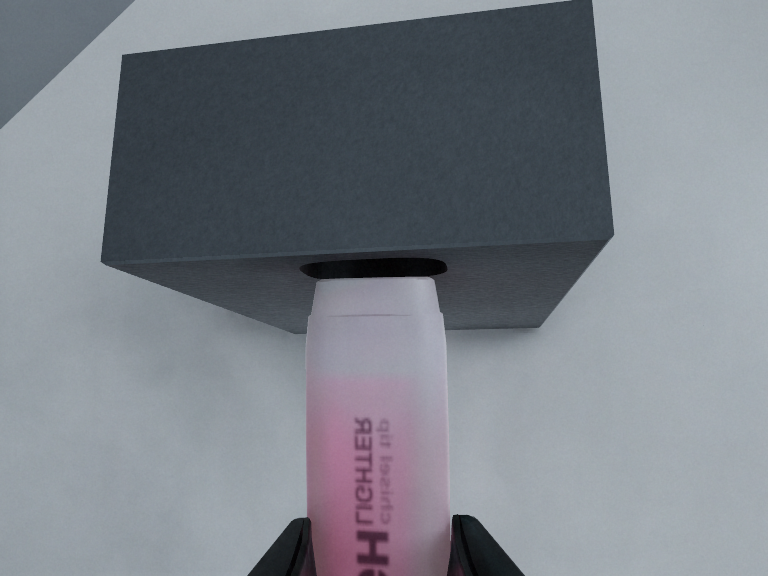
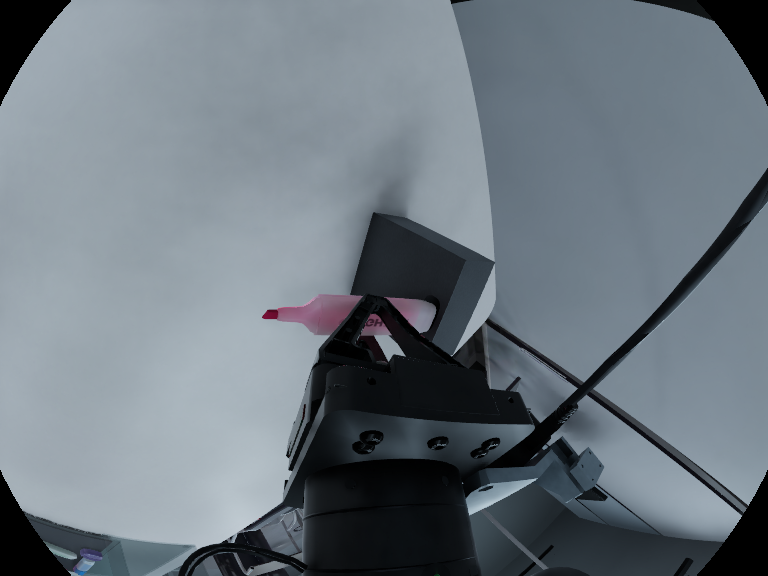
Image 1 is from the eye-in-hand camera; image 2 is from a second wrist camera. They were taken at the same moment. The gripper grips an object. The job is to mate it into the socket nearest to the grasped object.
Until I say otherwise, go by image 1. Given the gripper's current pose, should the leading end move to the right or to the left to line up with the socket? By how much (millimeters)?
left, 0.3 mm

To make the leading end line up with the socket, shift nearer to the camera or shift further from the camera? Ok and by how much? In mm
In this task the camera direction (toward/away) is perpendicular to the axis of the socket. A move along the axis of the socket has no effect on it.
further, 3.6 mm

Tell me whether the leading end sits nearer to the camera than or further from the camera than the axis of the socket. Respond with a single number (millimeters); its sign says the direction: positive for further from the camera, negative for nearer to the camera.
-3.6

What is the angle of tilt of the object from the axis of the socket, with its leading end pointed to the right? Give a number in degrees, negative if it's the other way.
-1

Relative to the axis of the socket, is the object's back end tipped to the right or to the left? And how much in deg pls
right, 1 degree

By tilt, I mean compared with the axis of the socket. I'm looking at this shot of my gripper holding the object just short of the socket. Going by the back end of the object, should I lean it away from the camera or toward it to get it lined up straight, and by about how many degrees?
Toward the camera, 11°
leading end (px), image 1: [375, 278]
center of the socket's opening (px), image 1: [373, 269]
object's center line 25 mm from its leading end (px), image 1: [377, 422]
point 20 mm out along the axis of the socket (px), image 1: [373, 382]
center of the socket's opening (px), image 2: [428, 313]
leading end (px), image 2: [429, 317]
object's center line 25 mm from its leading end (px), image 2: [399, 317]
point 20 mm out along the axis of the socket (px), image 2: [408, 316]
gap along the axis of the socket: 2.4 mm
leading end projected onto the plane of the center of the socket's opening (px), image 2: [431, 317]
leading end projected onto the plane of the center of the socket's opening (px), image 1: [375, 264]
